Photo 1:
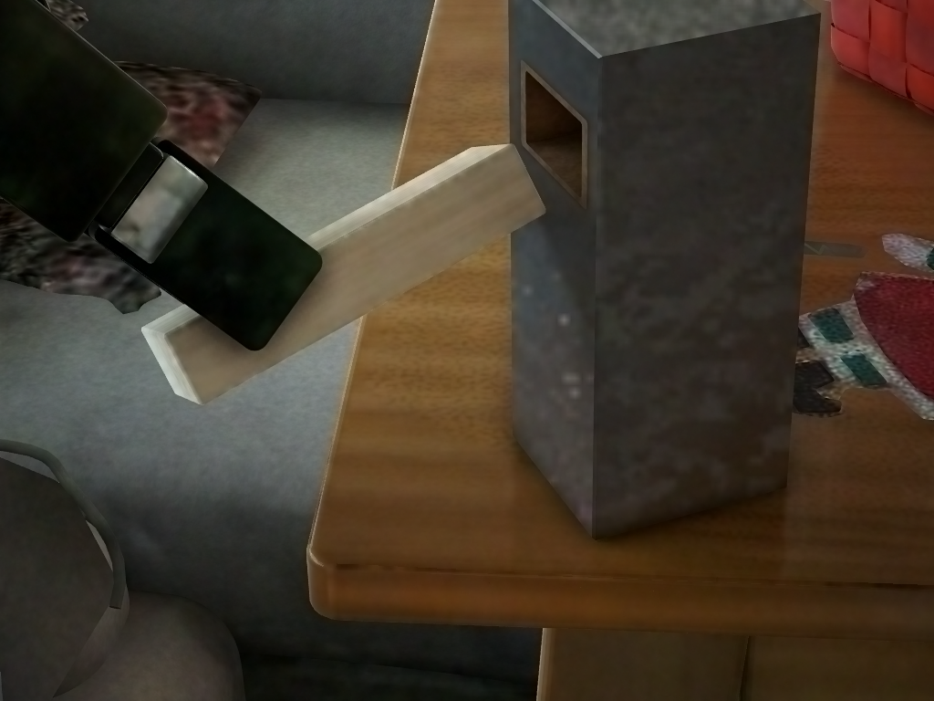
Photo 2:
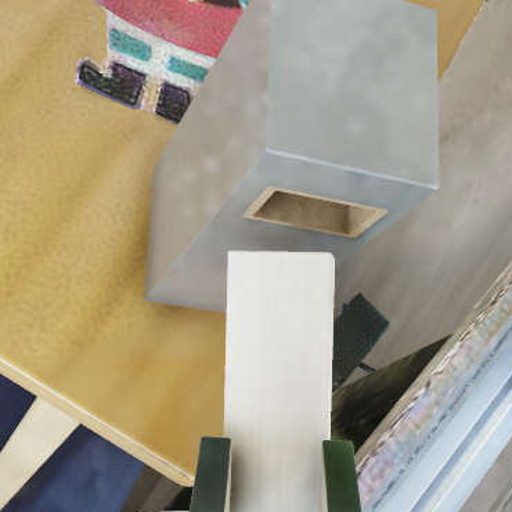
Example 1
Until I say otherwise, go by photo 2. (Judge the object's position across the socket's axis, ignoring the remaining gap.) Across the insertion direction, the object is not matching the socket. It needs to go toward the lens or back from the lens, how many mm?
Toward the lens, 7.7 mm.
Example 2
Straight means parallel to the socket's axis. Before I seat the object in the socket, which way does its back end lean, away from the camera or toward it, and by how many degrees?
Away from the camera, by 16 degrees.
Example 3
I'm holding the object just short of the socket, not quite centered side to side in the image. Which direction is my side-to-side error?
Leftward.
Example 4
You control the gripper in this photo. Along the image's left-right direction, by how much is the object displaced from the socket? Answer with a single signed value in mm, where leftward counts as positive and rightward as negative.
+7.2 mm
